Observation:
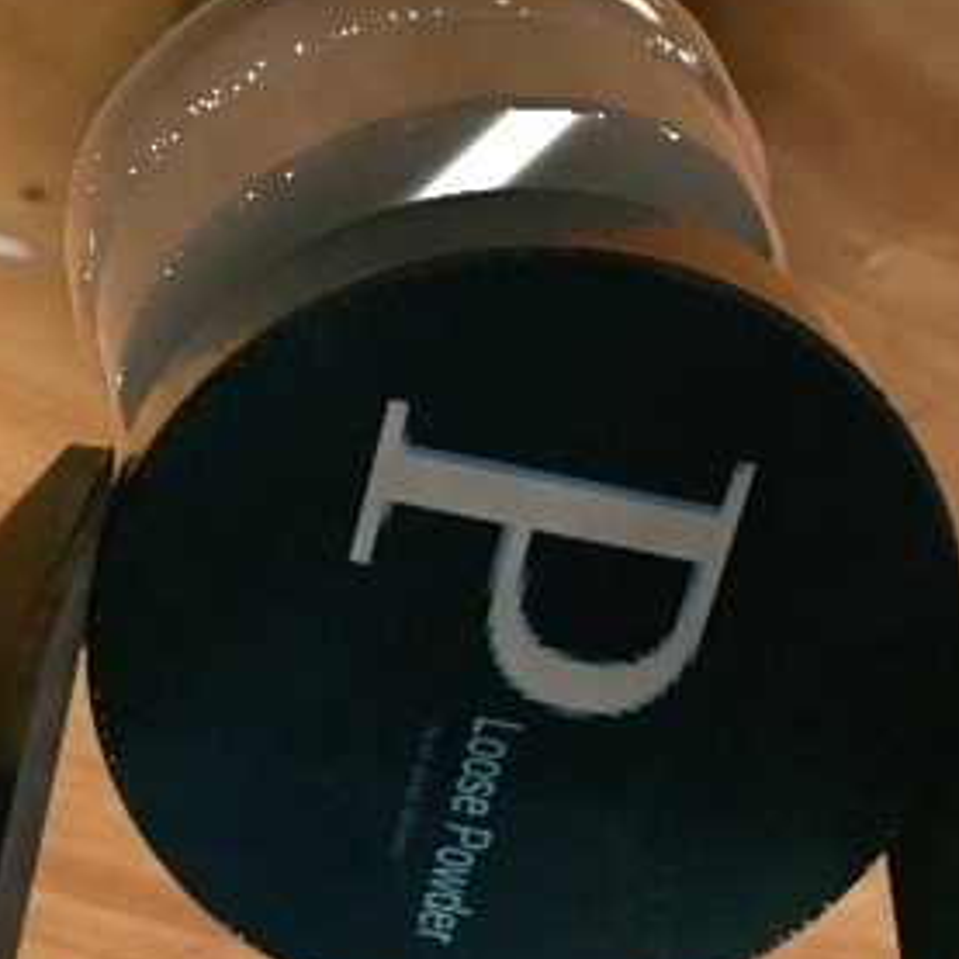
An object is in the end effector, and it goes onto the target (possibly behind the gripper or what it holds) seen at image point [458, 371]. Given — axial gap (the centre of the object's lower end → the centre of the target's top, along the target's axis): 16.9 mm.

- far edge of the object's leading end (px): (602, 902)
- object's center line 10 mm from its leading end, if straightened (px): (544, 680)
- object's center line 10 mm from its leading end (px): (522, 638)
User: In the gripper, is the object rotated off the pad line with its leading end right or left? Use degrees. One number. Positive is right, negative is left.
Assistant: 0
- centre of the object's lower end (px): (510, 573)
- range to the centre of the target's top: 16.8 cm
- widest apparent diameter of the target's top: 695 px
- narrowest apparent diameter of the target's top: 448 px
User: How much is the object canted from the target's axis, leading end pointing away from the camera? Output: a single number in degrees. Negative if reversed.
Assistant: 27
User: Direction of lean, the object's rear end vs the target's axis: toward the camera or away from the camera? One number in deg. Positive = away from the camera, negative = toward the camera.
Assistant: -27
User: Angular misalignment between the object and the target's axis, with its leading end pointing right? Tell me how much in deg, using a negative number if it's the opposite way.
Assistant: 3
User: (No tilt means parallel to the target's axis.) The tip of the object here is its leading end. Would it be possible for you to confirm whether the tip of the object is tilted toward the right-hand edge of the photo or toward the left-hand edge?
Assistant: It is tilted toward the right-hand edge.
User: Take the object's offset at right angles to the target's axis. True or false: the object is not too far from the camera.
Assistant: False
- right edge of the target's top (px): (792, 267)
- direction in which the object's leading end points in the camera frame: [-0.01, -0.32, 0.95]
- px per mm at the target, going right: 12.1
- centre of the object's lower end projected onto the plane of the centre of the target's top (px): (460, 412)
